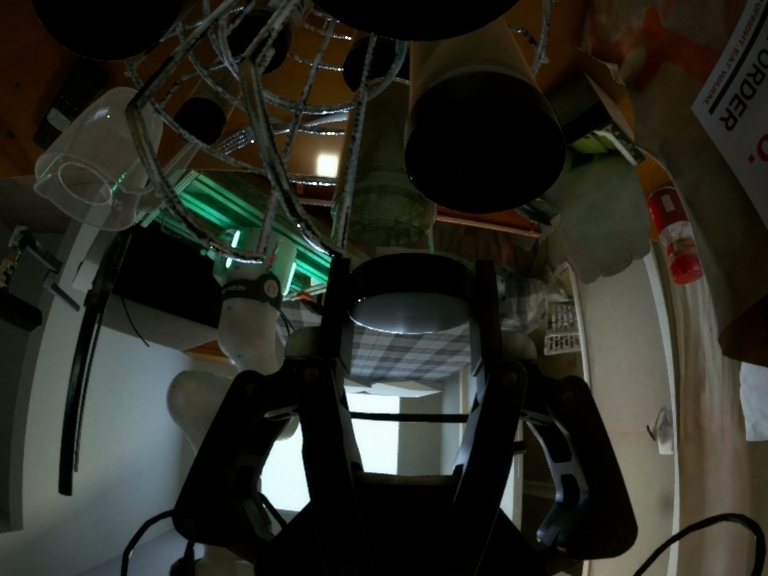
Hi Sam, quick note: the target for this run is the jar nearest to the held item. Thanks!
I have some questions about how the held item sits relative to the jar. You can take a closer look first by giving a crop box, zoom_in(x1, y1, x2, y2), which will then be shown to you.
zoom_in(250, 100, 540, 390)
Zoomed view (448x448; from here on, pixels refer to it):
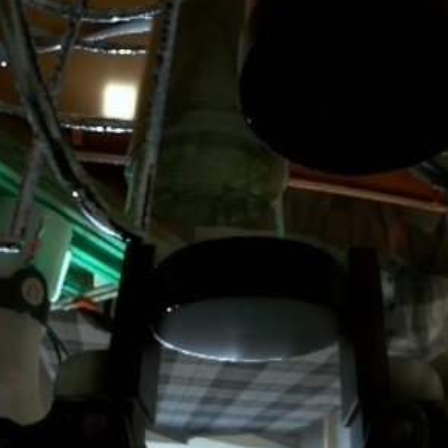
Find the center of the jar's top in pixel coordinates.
[206, 190]
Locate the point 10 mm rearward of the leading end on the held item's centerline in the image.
[249, 323]
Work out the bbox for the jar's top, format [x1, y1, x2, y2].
[135, 144, 278, 227]
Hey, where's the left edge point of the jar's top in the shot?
[134, 189]
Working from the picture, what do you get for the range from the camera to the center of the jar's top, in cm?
14.0 cm
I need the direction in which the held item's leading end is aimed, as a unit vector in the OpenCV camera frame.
[0.03, -0.92, 0.40]
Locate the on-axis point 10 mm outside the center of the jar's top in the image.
[204, 223]
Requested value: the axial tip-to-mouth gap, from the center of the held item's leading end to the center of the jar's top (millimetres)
27 mm
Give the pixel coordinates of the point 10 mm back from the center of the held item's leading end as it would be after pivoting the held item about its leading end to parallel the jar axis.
[249, 323]
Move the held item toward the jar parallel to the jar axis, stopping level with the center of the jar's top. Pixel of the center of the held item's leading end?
[250, 188]
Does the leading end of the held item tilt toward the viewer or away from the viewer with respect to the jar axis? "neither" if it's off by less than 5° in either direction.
neither
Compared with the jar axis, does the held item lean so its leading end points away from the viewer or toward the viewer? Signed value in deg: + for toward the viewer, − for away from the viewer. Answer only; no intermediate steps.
1
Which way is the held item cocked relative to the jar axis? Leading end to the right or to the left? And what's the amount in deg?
left, 1°
